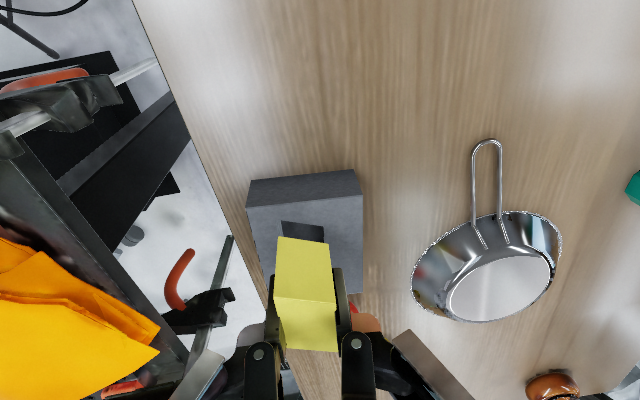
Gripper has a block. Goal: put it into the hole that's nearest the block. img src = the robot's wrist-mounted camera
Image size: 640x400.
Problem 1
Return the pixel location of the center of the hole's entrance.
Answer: (303, 247)
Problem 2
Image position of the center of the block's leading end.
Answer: (307, 264)
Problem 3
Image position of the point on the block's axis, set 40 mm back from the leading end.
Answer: (309, 327)
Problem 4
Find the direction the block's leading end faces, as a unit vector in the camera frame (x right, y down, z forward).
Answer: [-0.06, -0.55, 0.83]
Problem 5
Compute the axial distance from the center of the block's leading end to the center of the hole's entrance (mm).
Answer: 23.5 mm
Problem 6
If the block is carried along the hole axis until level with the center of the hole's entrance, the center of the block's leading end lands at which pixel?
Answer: (305, 238)
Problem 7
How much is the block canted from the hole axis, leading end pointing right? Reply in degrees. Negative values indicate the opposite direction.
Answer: +0.9
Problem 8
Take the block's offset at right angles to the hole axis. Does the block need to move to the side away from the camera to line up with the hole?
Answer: Yes
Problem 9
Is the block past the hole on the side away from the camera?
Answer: No
